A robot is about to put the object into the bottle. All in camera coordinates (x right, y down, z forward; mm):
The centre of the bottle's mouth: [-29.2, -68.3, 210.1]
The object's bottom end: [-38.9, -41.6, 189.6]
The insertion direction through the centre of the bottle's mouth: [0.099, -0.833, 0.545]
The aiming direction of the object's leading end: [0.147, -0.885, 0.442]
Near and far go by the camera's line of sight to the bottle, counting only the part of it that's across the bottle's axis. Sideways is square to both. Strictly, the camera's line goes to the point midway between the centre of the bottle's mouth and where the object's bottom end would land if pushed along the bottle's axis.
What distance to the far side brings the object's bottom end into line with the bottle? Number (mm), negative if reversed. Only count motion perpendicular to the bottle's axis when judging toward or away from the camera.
0.3

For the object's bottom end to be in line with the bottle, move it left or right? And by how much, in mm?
6.7 mm right

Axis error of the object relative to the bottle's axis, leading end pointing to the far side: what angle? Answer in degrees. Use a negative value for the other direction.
-7
